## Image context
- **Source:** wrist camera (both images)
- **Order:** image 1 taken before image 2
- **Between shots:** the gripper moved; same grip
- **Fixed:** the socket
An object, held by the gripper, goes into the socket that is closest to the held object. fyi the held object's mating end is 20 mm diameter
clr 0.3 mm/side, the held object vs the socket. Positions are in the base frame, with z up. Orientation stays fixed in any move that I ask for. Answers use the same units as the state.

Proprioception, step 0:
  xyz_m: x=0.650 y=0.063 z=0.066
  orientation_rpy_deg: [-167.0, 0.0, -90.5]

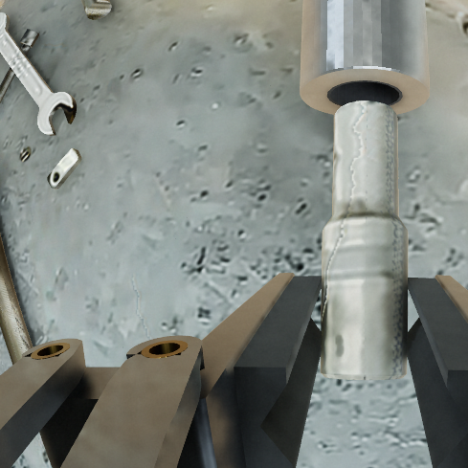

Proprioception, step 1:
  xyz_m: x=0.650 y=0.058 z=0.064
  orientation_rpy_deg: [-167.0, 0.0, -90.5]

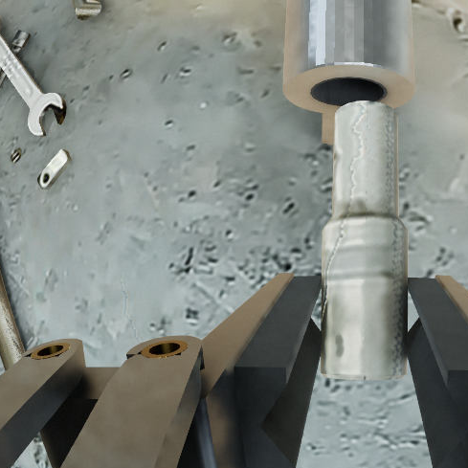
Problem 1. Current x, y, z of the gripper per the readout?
x=0.650 y=0.058 z=0.064
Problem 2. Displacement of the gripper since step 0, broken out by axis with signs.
x=0.000 y=-0.005 z=-0.002
